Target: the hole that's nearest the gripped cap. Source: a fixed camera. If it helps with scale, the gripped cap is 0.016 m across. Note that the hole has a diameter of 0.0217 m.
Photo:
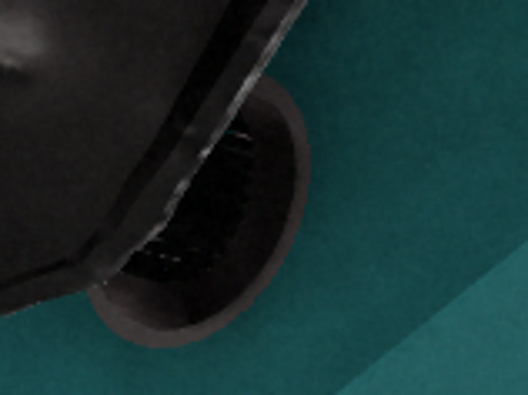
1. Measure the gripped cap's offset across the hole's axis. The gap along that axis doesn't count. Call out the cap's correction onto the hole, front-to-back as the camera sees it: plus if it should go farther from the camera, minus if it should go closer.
+1.6 mm

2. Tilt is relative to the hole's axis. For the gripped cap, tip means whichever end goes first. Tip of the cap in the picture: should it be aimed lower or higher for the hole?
lower

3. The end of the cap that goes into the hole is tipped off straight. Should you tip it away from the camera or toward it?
away

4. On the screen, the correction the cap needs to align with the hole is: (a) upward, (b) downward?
(b) downward

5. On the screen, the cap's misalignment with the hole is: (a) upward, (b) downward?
(a) upward
